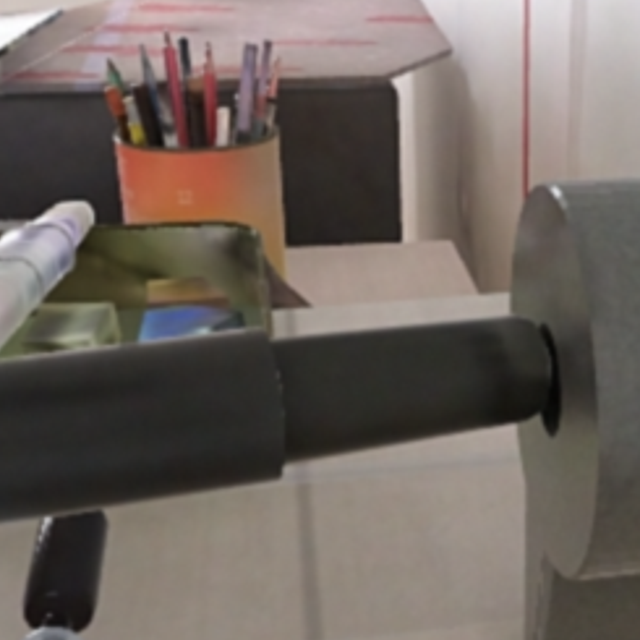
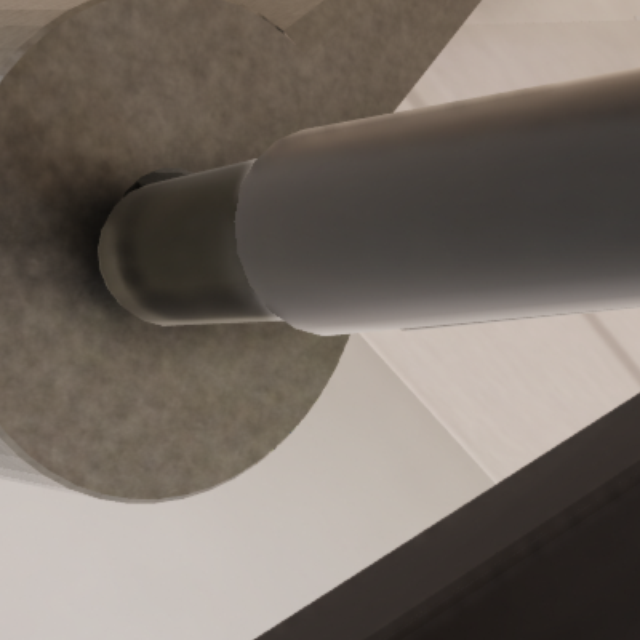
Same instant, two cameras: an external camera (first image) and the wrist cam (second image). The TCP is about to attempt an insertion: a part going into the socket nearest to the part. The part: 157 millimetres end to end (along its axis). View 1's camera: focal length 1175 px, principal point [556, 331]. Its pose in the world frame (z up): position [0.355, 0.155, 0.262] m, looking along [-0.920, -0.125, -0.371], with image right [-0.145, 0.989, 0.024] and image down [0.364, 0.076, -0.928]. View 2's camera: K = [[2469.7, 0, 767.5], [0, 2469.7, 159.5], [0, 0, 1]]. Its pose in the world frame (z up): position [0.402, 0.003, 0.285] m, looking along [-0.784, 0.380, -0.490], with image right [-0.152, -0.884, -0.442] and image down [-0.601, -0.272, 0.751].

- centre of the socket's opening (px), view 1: [547, 379]
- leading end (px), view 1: [538, 364]
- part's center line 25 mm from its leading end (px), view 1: [332, 393]
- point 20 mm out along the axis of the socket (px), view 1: [381, 392]
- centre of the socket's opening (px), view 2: [172, 244]
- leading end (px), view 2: [151, 257]
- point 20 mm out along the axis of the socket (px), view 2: [312, 257]
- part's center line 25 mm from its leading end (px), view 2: [285, 238]
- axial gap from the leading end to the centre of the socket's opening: 1.5 mm
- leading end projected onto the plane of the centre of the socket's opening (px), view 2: [141, 256]
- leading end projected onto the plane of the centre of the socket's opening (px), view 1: [551, 363]
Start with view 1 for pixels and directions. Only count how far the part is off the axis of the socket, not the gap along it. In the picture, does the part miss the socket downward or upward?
It misses upward in the picture.
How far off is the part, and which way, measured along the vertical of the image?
1.9 mm toward the top
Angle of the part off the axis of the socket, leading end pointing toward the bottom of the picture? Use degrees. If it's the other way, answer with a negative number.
-3.8
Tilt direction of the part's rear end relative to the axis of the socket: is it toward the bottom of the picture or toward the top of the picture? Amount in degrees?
3.8 degrees down
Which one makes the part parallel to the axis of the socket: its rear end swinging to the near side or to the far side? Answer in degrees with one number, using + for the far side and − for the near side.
11.9
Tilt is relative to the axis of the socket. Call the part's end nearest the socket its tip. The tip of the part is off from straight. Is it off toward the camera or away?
away
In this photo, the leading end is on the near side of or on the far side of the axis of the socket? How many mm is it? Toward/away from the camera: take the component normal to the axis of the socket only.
3.0 mm to the near side
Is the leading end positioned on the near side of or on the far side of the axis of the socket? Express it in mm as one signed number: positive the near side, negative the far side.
3.0
